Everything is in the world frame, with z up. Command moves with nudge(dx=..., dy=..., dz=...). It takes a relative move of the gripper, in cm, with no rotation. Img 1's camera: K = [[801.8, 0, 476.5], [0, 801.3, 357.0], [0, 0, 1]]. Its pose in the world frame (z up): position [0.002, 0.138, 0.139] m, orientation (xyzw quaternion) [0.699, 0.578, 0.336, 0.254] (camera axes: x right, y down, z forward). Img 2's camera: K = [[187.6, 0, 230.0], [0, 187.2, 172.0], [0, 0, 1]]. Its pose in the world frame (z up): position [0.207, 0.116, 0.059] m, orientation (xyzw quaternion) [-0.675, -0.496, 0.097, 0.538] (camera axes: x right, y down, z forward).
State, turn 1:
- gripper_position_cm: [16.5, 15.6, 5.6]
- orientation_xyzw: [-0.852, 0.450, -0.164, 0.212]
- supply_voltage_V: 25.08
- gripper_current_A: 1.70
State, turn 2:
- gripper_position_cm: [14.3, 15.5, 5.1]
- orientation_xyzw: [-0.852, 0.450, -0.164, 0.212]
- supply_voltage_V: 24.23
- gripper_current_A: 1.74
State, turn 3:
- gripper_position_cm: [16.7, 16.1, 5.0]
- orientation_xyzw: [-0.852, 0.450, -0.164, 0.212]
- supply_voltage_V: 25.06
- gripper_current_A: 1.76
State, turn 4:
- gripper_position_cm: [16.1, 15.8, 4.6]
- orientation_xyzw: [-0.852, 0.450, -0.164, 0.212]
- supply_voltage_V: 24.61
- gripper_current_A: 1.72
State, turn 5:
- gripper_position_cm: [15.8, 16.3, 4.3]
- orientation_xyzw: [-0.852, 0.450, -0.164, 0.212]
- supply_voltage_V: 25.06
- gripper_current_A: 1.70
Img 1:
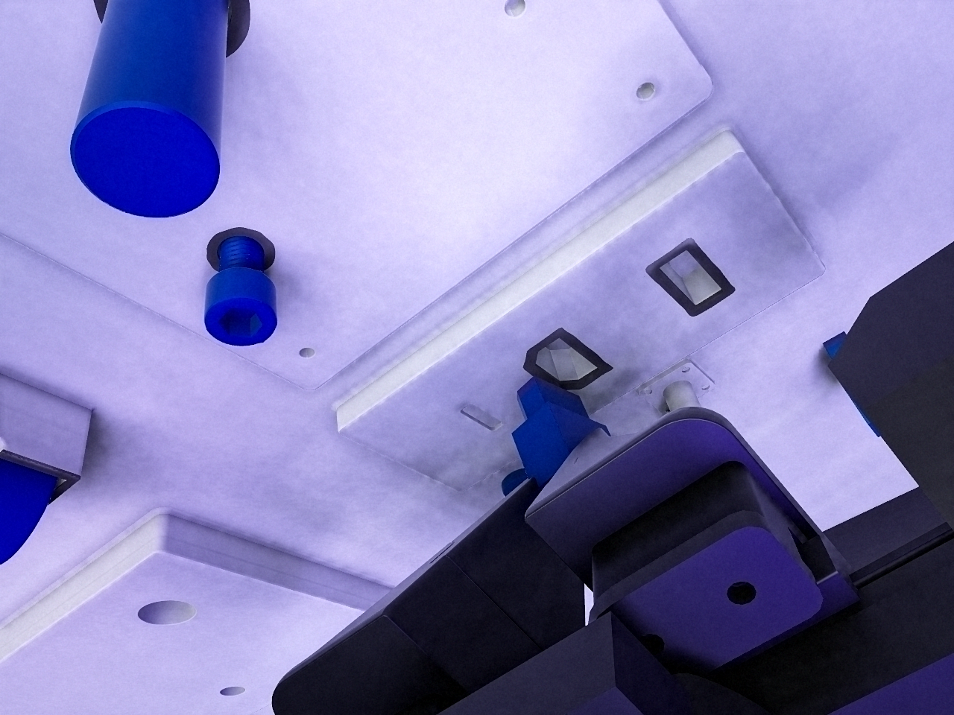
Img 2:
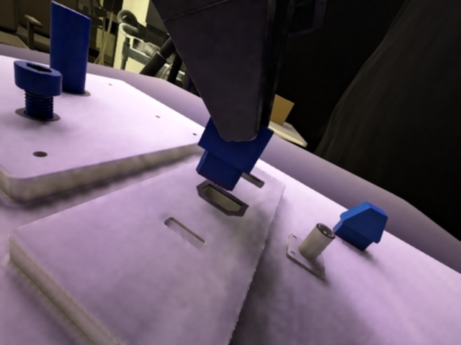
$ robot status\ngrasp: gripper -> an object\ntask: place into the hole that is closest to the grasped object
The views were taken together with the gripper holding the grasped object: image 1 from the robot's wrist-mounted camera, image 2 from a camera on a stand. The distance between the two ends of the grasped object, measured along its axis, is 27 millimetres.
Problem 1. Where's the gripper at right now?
[15.8, 16.3, 4.3]
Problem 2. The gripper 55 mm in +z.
nudge(dx=0.0, dy=0.0, dz=5.5)
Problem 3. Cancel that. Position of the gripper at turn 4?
[16.1, 15.8, 4.6]
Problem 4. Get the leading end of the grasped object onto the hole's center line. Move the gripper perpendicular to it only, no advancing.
nudge(dx=0.1, dy=0.7, dz=0.0)
